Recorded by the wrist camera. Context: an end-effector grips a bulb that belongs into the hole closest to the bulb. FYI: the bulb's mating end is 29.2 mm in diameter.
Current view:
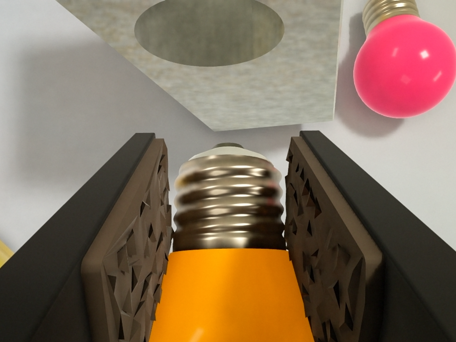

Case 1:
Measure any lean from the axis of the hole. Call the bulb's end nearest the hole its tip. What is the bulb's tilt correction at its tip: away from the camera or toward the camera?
The tip needs 8° toward the camera.

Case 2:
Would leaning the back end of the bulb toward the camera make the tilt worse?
Yes

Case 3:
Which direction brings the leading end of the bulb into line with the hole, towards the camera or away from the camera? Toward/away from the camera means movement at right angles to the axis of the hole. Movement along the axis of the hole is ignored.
Towards

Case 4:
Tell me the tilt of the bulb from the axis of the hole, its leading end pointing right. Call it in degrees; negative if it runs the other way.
1

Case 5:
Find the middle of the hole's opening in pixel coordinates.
(209, 36)

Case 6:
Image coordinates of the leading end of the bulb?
(227, 145)

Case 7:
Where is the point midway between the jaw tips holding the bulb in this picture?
(228, 191)

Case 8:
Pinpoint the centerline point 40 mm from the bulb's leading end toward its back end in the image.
(230, 325)

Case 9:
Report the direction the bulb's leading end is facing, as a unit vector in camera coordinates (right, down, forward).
[-0.01, -0.97, 0.26]

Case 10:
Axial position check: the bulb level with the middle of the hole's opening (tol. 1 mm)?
No

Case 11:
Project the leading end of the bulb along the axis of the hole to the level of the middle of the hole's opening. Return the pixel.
(224, 48)

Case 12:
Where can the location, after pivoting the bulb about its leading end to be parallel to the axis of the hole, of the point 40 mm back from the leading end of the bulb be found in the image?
(232, 321)
